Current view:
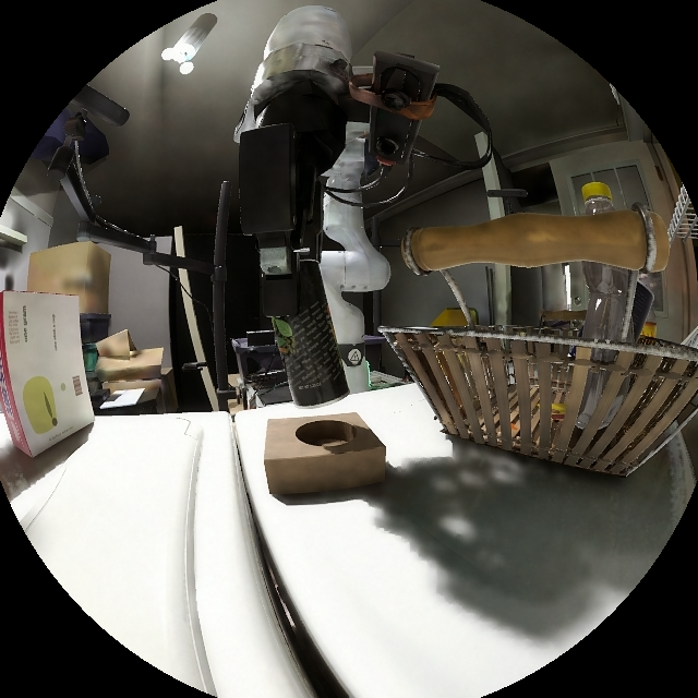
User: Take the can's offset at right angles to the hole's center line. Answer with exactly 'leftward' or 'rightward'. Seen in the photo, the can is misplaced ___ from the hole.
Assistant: leftward
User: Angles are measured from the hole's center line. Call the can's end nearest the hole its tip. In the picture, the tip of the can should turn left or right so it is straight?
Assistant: left
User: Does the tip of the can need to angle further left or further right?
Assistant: Further left
